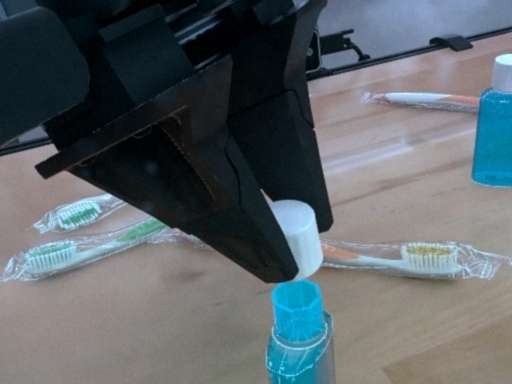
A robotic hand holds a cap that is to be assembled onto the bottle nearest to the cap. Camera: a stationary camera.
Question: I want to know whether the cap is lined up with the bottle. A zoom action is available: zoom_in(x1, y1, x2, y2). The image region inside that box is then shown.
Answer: zoom_in(200, 170, 360, 330)
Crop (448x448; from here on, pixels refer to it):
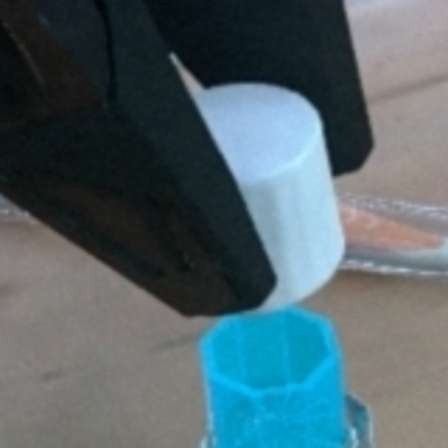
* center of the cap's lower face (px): (250, 256)
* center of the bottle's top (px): (270, 348)
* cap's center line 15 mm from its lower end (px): (229, 154)
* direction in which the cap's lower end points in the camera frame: [0.19, 0.85, 0.49]

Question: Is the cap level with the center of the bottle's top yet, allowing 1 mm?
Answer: no
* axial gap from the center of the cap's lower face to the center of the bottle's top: 0.014 m
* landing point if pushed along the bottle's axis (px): (258, 345)

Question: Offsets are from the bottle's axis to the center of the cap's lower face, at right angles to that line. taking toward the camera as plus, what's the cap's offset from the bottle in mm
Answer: -1 mm

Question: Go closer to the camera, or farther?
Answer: Closer.

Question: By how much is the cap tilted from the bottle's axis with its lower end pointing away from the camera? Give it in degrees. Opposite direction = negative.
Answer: -1

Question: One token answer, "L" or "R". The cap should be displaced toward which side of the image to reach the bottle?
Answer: R

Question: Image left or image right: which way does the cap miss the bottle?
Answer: Image left

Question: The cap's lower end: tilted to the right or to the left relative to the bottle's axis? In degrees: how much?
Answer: right, 5°
